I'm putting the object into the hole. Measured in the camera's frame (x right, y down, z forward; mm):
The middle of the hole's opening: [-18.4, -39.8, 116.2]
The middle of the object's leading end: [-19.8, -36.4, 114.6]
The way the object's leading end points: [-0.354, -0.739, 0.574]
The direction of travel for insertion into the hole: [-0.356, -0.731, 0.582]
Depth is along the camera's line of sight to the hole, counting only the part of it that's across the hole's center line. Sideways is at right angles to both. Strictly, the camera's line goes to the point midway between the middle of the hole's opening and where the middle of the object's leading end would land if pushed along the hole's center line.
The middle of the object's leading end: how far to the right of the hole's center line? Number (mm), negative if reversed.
-2.7
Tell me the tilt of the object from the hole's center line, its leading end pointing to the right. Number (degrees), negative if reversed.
0
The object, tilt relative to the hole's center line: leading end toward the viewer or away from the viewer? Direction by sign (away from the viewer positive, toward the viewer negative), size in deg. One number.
-1
